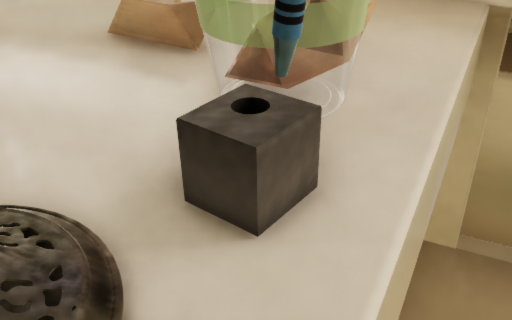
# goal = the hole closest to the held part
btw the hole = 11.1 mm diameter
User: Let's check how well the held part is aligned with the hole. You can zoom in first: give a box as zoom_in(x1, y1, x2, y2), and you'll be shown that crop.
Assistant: zoom_in(190, 0, 370, 180)
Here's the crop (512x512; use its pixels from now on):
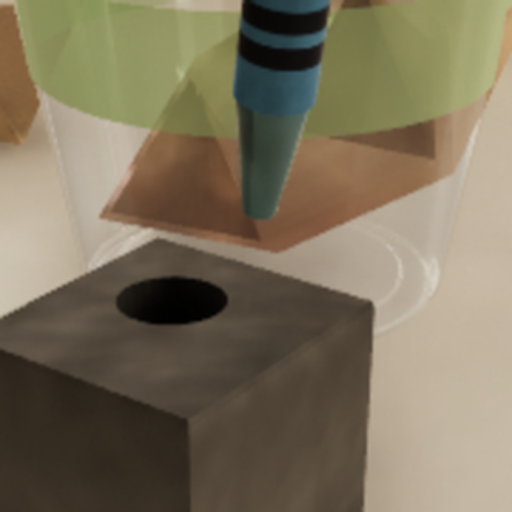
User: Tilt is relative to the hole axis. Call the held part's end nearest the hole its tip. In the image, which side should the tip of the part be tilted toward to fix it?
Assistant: Right
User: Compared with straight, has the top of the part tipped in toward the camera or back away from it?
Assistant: It has tipped 9 degrees in toward the camera.
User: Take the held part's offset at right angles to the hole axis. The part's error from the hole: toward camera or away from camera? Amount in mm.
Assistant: Away from camera, 3.7 mm.
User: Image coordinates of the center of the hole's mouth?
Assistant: [171, 300]
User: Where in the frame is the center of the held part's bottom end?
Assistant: [258, 213]
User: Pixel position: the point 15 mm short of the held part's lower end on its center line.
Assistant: [277, 73]
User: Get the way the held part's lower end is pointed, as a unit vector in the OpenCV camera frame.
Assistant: [-0.08, 0.76, 0.65]
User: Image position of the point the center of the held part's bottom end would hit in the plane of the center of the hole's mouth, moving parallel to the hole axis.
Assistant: [258, 283]
